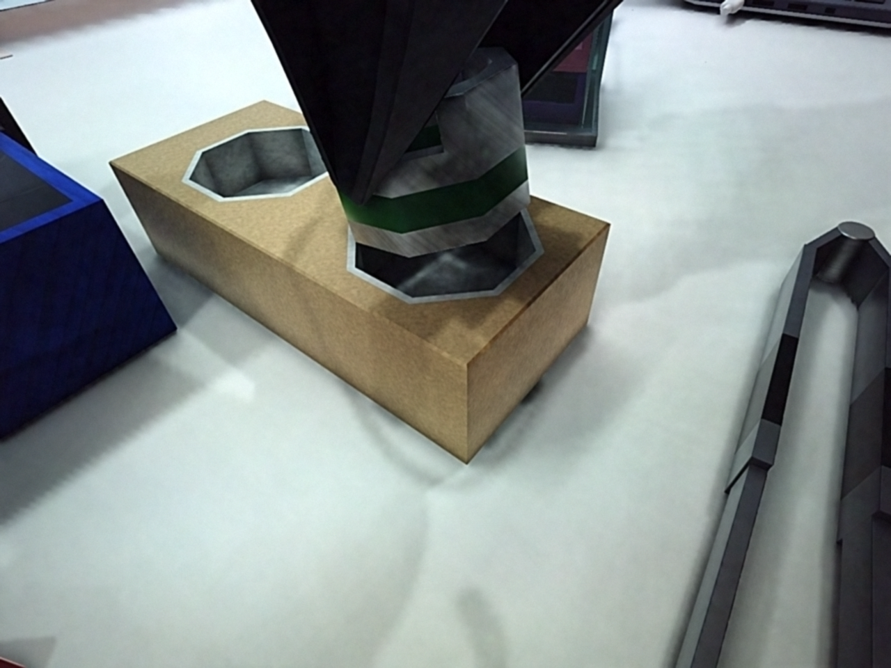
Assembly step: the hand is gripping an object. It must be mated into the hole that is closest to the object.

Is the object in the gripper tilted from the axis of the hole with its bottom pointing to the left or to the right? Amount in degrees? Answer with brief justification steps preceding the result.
Bottom at [438, 207]
10 mm back along its center line: [430, 168]
If it were straight, that would be at [437, 169]
The difference has a component of 6.8 px to the left
At about 4.33 px/mm, that's 6.8 / 4.33 = 1.6 mm
Its tail end leans asin(1.6 / 10) = 9° that way, so its bottom points to the right
=> 9 degrees right
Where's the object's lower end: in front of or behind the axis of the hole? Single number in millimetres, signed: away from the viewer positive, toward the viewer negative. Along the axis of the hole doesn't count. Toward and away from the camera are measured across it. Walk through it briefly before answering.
Bottom at [438, 207], hole at [442, 237]
Gap along the axis ≈ 7.1 mm
Pushed straight in, it lands at [440, 231]
Its miss has a component of 5.9 px away from the viewer
Scale that way ≈ 2.28 px/mm
Offset = 5.9 / 2.28 = 2.6 mm
=> 2.6
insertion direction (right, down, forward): [0.03, 0.70, 0.71]
